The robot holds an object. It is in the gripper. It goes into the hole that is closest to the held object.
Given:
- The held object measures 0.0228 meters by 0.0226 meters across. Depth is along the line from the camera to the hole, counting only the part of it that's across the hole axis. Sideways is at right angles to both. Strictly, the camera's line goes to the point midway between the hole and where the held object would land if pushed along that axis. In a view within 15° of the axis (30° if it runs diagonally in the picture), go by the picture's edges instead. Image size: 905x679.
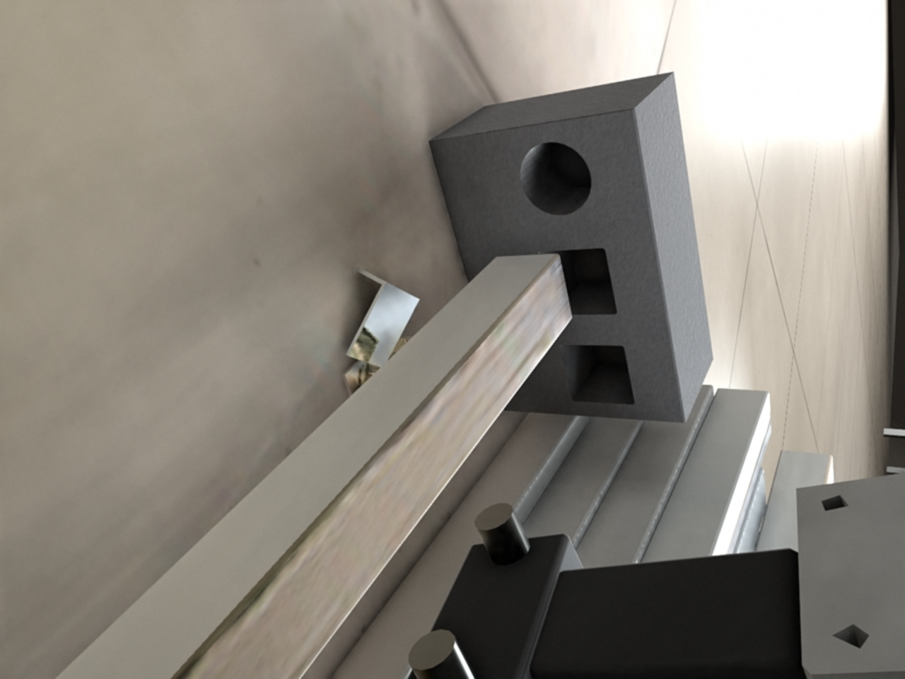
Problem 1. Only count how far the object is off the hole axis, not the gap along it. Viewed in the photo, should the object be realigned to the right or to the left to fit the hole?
Right
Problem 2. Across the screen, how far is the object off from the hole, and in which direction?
10.2 mm to the left
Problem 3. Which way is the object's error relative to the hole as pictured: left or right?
Left
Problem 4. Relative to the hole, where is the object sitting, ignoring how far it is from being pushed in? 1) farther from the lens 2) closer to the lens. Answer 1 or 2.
2
